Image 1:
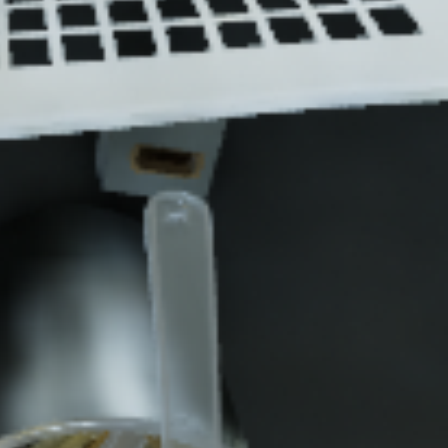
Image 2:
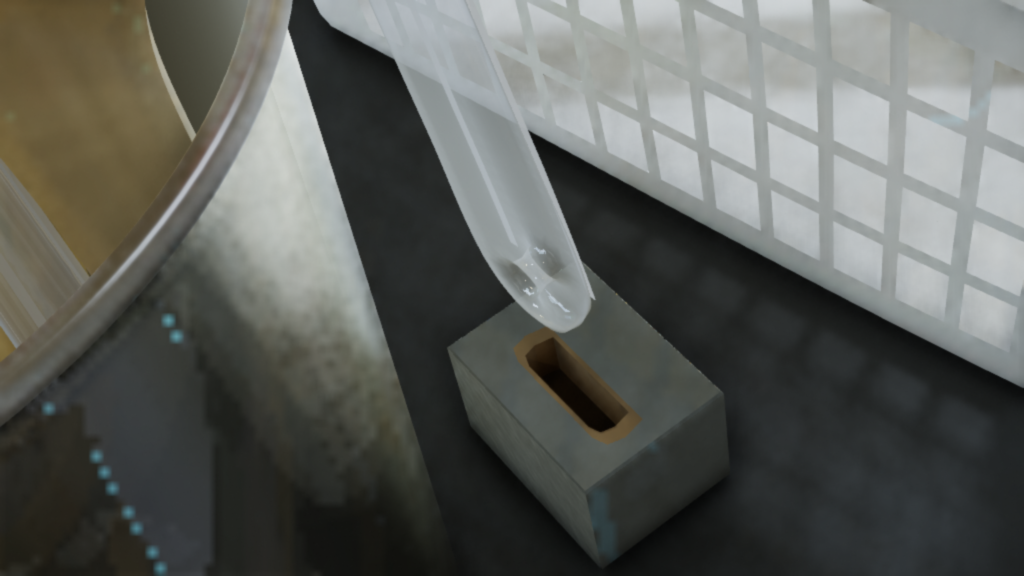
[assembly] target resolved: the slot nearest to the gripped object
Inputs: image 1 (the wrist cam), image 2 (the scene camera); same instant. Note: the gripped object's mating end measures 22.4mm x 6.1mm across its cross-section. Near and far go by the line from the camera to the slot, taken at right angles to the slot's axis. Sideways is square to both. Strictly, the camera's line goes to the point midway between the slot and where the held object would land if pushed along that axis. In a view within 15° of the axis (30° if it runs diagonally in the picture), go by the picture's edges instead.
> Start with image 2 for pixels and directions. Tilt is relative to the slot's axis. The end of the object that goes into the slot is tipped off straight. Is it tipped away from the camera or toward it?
toward

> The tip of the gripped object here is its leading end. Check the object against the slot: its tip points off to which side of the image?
Right

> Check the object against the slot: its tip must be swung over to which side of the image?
Left

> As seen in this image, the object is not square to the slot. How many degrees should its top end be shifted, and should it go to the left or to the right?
7 degrees, to the right

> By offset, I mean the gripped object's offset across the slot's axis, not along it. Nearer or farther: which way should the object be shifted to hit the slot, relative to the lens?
Farther

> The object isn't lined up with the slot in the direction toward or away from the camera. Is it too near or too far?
Too near

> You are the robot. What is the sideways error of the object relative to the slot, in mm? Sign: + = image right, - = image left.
-1.4 mm

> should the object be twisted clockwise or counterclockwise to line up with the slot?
clockwise
